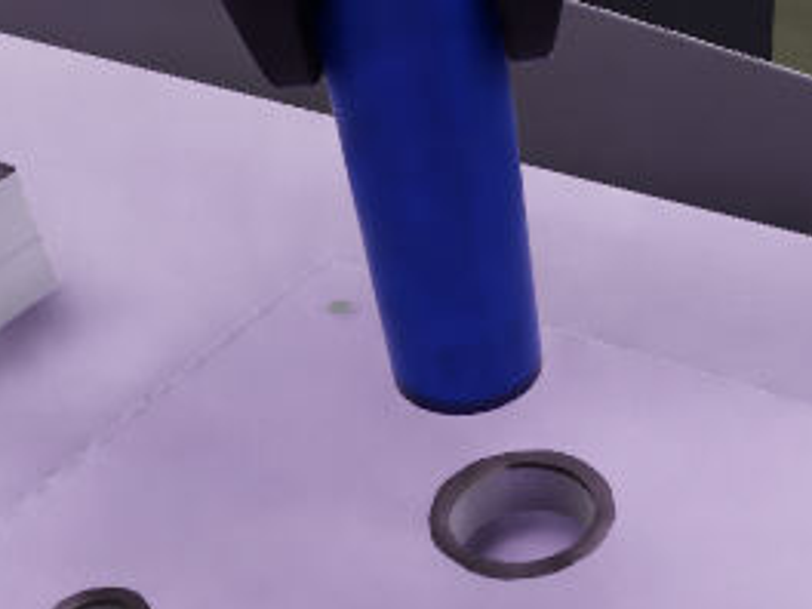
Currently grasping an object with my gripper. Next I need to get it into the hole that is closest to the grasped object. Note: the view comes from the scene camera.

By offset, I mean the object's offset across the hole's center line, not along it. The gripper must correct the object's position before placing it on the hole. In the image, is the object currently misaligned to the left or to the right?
To the left
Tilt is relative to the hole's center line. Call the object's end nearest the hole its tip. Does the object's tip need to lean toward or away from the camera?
It needs to lean toward the camera.
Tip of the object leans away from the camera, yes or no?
Yes
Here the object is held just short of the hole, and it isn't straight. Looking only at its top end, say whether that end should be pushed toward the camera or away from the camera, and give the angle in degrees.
Away from the camera, 4°
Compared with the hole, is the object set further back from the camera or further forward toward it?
Further back
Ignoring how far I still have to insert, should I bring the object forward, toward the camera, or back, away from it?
I should bring it forward.
